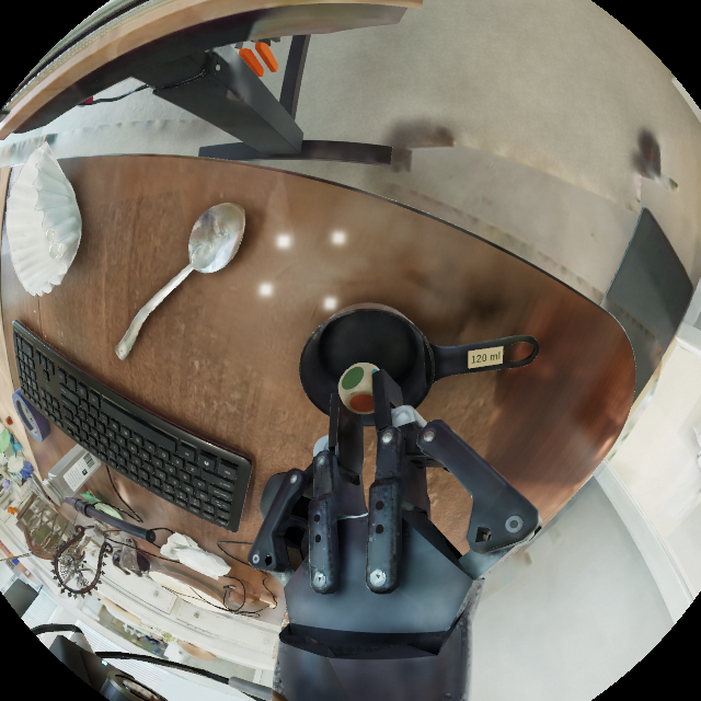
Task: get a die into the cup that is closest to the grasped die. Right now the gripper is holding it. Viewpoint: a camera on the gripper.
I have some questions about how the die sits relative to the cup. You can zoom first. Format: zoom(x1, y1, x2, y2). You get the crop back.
zoom(200, 210, 450, 460)
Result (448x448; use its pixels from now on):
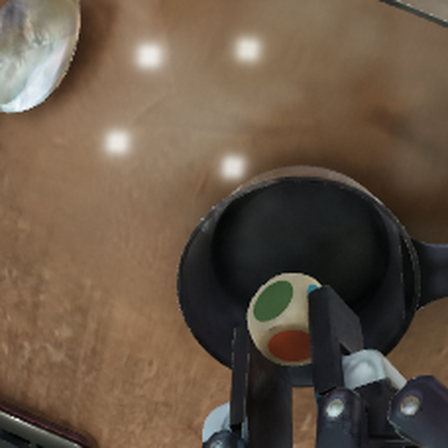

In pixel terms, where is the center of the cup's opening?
(297, 292)

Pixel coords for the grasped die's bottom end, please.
(292, 295)

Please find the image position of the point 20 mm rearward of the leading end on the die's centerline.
(292, 343)

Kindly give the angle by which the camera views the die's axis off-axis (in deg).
45.7°

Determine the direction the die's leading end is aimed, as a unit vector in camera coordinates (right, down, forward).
[0.04, -0.65, 0.75]

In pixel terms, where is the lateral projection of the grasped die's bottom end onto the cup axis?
(297, 306)

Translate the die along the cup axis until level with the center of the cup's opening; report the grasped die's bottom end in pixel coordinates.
(293, 281)

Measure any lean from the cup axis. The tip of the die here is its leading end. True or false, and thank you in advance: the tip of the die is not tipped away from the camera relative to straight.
True

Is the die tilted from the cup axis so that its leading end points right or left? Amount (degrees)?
left, 2.2°

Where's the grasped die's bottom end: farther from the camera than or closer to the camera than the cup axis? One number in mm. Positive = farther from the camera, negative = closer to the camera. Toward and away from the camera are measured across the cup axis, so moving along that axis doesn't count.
-4.0
